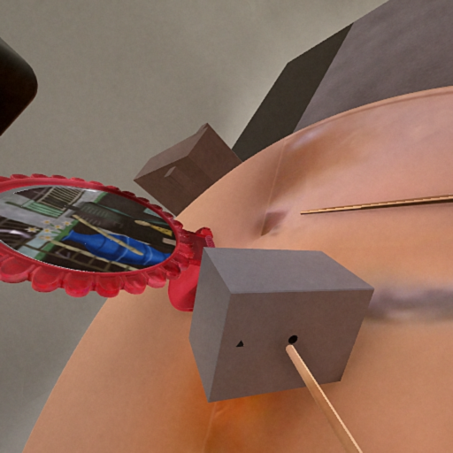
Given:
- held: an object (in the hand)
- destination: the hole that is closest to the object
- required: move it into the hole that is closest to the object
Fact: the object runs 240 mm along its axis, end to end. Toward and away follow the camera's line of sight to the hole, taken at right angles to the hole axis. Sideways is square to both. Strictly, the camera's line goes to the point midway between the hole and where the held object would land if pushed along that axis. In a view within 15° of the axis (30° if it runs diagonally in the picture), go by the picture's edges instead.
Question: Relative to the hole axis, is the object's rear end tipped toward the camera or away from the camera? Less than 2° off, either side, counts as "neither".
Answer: toward
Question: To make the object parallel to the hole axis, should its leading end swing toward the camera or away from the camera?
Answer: toward
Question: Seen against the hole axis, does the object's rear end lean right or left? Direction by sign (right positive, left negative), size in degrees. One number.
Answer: -2
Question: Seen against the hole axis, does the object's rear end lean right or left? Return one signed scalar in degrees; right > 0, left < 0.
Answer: -2
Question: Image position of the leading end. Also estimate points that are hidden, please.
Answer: (289, 348)
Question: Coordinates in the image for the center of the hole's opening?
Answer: (293, 339)
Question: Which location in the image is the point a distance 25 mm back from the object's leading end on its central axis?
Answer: (314, 388)
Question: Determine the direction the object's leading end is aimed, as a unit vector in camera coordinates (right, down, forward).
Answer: [-0.17, -0.21, 0.96]
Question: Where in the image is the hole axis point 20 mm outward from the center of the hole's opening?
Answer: (317, 372)
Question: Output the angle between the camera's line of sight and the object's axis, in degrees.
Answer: 40
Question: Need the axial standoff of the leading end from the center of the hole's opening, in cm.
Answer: 0.44
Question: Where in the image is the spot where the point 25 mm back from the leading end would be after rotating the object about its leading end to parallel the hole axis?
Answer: (322, 394)
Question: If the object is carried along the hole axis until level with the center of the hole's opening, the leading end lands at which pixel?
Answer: (285, 341)
